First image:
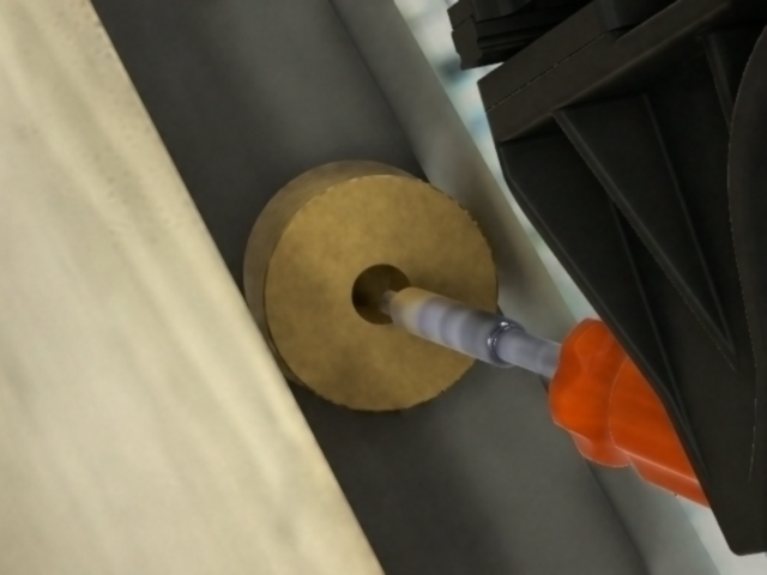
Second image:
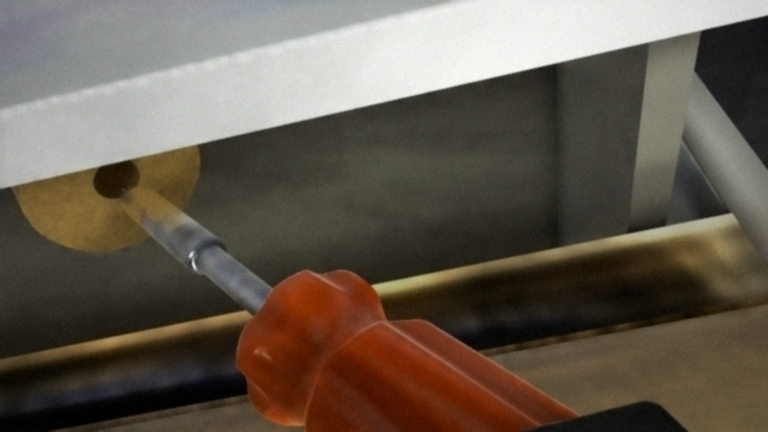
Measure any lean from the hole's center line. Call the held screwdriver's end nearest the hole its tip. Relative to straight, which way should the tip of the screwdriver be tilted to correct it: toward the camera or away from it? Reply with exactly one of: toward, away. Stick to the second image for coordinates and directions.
toward

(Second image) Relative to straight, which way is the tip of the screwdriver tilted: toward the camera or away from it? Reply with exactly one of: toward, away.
away
